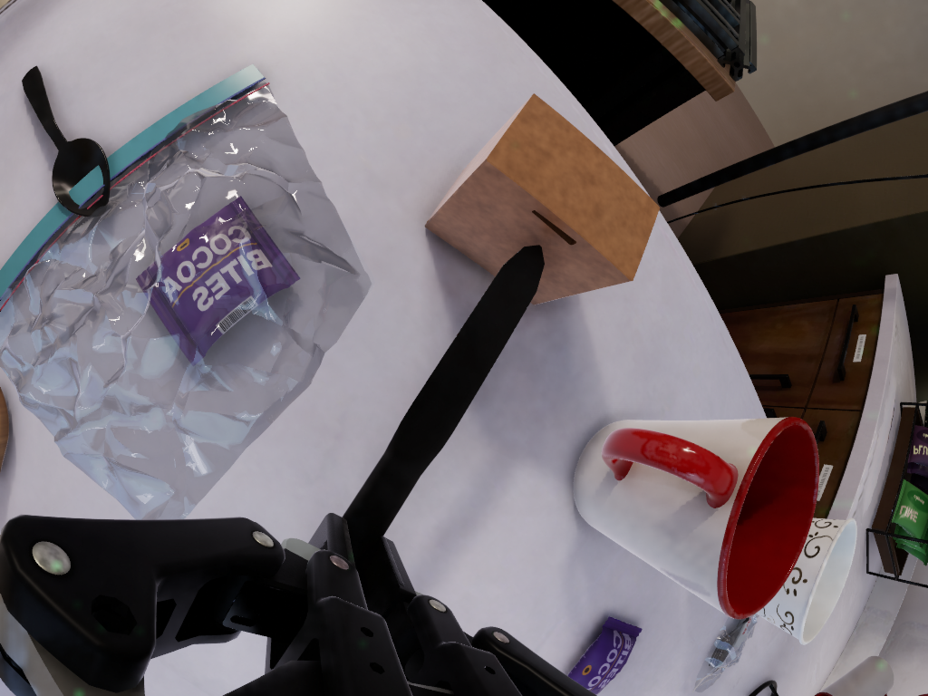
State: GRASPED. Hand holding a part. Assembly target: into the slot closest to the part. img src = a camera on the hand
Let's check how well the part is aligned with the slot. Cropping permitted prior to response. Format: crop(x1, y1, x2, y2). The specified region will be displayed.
crop(420, 150, 640, 370)
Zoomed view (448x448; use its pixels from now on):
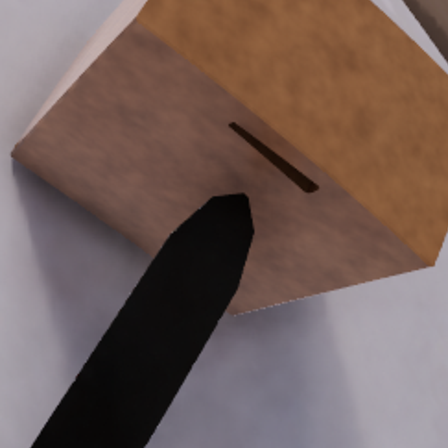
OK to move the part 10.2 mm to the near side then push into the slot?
No. Tilt the part's back end 4° right, pivoting on its leading end. Then make that move, and push it straight in.
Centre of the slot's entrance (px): (271, 158)
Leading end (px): (245, 194)
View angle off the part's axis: 61°
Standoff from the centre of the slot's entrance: 3.1 mm
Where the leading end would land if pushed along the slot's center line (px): (252, 182)
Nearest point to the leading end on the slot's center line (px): (264, 171)
